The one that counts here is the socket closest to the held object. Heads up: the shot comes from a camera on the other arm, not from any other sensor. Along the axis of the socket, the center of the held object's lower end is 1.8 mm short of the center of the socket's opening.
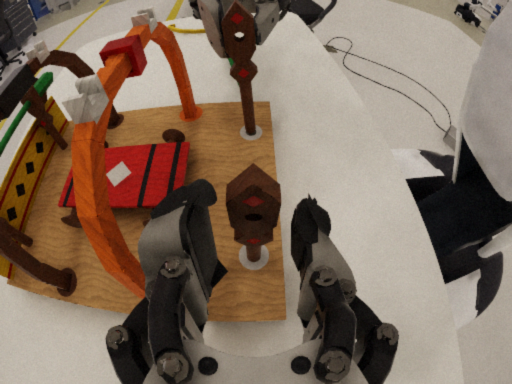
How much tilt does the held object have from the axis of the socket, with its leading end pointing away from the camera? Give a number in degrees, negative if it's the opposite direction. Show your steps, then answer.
If it were straight, the held object would be seen about 44° from end-on
It's seen about 46° from end-on
Its back end leans 46 - 44 = 2° farther from the camera, so its leading end points closer to the camera
So: -2
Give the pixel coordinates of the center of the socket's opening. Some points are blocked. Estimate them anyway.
(251, 131)
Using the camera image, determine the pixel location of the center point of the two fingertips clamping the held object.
(240, 43)
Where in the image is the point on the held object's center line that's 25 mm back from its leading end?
(248, 112)
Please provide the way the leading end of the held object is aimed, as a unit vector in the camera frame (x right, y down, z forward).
[0.07, 0.53, 0.85]
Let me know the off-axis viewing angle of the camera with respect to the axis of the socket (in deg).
44
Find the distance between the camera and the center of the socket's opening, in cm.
26.8 cm
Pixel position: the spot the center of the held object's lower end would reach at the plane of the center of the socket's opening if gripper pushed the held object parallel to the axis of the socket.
(250, 132)
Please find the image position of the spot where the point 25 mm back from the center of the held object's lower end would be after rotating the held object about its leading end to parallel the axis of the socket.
(250, 113)
